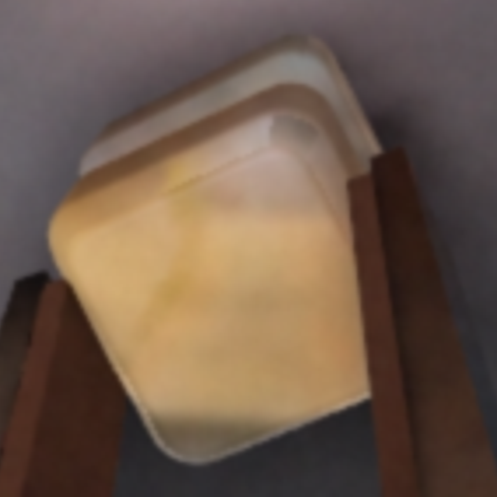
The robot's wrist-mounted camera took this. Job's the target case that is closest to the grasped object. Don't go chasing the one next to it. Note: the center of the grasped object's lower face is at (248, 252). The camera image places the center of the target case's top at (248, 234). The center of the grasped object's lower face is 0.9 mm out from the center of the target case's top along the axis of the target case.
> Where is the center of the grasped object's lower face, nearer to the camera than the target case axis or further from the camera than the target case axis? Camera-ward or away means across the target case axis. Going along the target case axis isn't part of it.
further

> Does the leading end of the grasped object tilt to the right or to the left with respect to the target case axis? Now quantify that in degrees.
1 degree right

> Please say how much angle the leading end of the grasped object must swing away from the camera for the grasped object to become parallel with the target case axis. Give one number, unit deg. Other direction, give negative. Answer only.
2

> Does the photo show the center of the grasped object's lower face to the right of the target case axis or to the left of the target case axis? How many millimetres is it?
0.5 mm right

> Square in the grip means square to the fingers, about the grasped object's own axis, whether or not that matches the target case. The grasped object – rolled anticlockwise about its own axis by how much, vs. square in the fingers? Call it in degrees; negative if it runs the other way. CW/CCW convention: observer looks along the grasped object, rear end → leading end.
5

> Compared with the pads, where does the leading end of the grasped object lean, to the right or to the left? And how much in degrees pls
0 degrees
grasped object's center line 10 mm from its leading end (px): (237, 292)
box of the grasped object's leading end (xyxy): [55, 64, 444, 427]
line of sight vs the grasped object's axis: 26 degrees
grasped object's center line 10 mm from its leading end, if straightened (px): (239, 290)
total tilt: 2 degrees
